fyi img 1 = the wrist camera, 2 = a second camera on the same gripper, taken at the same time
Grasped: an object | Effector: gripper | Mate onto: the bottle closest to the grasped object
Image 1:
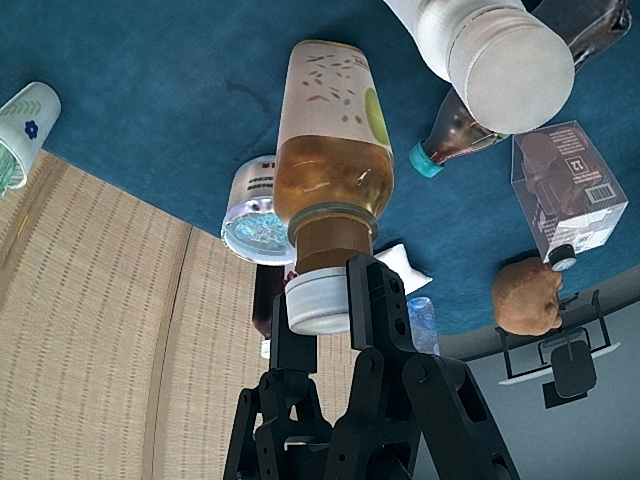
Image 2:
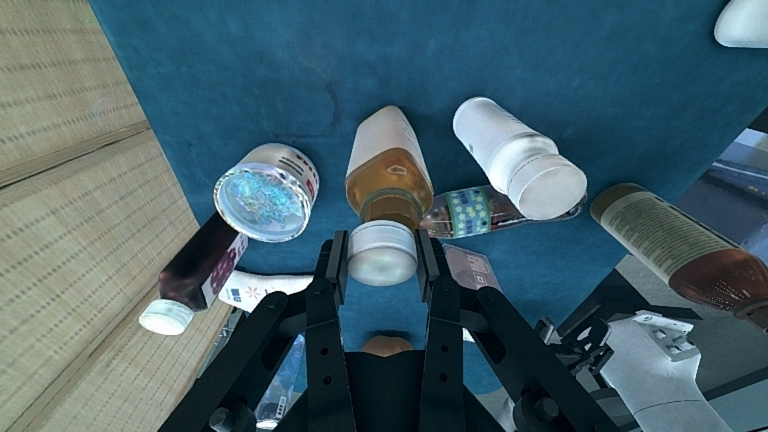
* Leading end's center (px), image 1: (330, 285)
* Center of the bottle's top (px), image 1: (334, 268)
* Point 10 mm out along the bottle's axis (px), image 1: (335, 289)
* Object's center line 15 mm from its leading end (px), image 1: (335, 317)
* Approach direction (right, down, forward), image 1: [-0.01, -0.84, 0.54]
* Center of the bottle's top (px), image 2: (392, 233)
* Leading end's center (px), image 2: (381, 242)
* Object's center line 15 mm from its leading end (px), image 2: (382, 263)
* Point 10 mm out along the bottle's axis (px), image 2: (392, 244)
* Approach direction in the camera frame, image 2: [-0.01, -0.61, 0.79]
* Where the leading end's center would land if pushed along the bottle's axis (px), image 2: (381, 237)
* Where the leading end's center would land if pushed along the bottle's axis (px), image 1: (330, 276)
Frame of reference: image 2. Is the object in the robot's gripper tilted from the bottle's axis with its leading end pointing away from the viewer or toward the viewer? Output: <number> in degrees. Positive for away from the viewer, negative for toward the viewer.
-7
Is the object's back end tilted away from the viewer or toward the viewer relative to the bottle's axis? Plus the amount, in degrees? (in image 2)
Away, 7°
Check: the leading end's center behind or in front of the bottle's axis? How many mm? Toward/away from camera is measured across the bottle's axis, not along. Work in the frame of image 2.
Behind, 4 mm
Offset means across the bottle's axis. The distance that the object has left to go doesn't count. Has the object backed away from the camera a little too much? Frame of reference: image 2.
Yes
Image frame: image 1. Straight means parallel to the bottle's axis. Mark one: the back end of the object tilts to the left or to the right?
right
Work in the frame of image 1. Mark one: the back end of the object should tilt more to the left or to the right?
left
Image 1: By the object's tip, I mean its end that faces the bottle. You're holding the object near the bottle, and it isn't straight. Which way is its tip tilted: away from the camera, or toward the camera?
toward
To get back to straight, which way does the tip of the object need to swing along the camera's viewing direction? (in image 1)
Away from the camera
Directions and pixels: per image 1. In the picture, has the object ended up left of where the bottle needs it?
Yes
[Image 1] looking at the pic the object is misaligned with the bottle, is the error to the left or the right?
to the left
